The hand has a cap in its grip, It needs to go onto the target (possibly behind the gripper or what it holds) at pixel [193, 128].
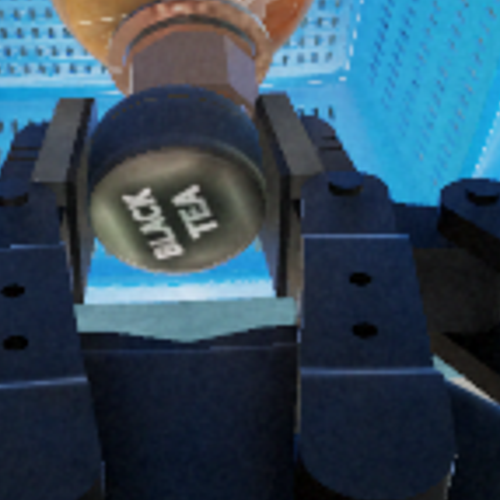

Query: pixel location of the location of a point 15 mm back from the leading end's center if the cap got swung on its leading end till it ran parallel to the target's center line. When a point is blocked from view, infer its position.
x=177, y=224

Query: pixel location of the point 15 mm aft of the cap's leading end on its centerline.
x=177, y=212

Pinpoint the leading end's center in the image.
x=174, y=154

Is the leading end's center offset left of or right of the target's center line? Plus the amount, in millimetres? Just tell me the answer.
Left, 4 mm

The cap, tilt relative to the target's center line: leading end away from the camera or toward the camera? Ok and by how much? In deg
Away, 11.9 degrees

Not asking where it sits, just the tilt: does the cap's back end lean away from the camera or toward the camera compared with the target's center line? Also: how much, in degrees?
Toward, 11.9 degrees

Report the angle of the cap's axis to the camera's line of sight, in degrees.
38.7 degrees

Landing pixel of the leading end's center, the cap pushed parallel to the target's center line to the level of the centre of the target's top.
x=173, y=129

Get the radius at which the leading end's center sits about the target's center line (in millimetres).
4 mm
